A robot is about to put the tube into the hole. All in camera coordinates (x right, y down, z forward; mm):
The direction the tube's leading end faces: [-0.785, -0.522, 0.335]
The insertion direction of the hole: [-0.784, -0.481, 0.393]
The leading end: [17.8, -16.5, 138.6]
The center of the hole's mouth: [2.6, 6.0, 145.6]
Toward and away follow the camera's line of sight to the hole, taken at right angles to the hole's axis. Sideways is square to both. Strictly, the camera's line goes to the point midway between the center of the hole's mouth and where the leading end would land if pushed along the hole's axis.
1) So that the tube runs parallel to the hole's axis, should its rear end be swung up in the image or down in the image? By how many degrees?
Up, 2°
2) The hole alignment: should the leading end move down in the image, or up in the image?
Down
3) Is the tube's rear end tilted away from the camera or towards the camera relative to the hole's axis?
Away
